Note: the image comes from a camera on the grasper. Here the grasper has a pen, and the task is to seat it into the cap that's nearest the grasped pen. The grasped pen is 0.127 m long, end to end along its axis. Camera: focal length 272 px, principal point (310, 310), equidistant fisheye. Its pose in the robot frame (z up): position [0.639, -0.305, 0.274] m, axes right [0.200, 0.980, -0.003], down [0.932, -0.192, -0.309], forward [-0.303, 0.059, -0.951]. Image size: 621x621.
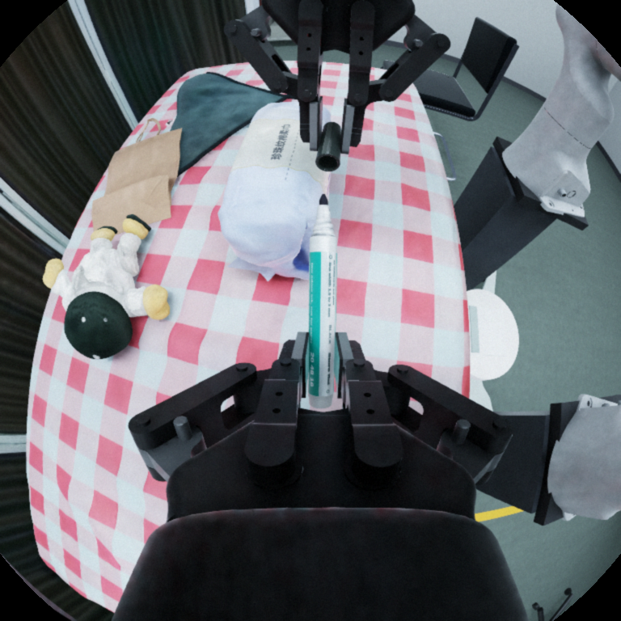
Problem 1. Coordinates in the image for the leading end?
(323, 194)
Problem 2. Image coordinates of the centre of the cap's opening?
(327, 163)
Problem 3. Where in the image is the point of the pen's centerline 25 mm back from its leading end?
(323, 235)
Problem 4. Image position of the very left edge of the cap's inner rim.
(318, 162)
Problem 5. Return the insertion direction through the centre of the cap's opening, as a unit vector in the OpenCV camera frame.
[0.12, -0.95, 0.30]
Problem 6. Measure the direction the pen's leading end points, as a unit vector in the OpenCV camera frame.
[0.01, -0.99, -0.10]
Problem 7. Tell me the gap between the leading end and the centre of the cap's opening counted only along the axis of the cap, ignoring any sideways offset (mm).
31 mm
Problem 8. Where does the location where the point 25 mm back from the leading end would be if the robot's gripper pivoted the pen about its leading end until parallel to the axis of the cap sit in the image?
(319, 227)
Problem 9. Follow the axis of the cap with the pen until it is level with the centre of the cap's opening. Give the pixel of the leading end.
(327, 161)
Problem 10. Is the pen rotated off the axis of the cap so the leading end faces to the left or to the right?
Left
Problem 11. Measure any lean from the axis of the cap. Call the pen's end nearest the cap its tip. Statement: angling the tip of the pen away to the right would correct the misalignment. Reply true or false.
true
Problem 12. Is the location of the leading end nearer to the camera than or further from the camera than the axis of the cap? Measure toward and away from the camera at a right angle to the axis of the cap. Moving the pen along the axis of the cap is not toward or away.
Nearer
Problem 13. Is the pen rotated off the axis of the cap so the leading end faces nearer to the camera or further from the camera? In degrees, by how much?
Nearer, 24 degrees
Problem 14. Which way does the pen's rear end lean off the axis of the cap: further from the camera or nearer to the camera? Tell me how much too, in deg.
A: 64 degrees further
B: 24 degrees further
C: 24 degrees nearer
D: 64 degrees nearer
B
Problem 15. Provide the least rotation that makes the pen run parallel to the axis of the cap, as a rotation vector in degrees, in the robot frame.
[-7, -23, -6]
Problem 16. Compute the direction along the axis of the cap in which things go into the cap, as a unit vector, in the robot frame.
[-0.95, 0.31, 0.00]
